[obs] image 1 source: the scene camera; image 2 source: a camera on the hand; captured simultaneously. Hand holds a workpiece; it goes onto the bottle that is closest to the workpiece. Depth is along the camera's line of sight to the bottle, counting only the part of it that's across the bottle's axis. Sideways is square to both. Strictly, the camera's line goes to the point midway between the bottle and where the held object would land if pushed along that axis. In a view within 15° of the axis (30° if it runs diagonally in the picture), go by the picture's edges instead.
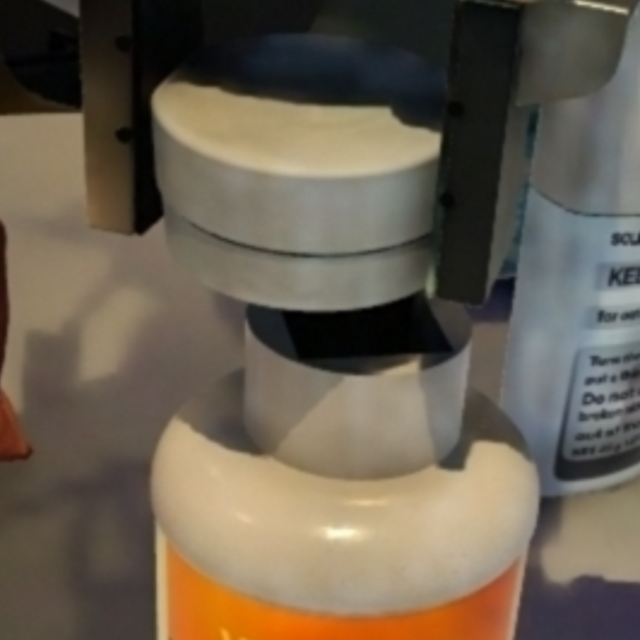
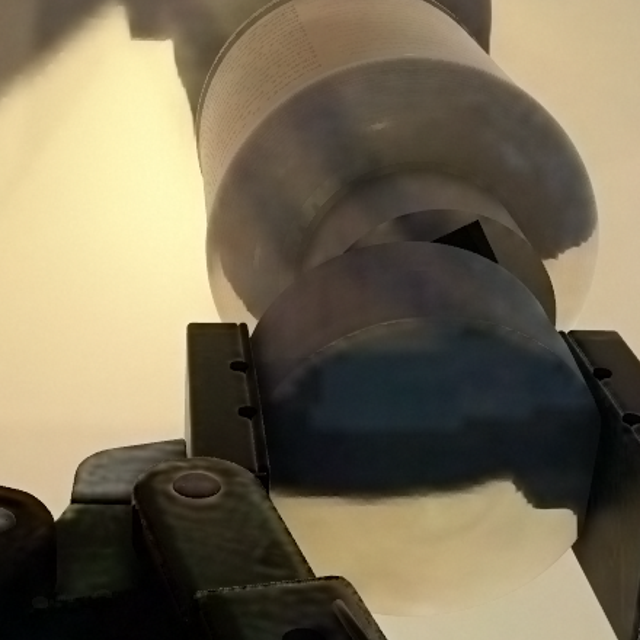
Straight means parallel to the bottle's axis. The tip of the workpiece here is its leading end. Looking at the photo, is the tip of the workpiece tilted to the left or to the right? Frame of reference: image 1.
To the right.
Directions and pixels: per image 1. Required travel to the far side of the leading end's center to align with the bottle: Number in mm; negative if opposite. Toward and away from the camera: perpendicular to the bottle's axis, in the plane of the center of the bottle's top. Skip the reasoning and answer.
0.6
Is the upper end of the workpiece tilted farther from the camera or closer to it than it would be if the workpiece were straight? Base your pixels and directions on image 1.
closer
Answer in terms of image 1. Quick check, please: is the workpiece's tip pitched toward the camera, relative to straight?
No
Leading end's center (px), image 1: (314,230)
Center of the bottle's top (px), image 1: (360,317)
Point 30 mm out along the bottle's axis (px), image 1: (375,108)
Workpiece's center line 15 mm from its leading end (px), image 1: (315,125)
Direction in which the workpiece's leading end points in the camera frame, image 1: [-0.10, 0.78, 0.61]
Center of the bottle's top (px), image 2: (434,323)
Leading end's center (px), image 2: (398,383)
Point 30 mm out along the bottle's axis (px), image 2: (485,435)
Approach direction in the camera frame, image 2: [0.00, -0.35, 0.94]
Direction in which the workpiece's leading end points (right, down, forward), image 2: [0.01, -0.44, 0.90]
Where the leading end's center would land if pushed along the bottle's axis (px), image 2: (383,339)
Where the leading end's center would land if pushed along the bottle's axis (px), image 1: (310,316)
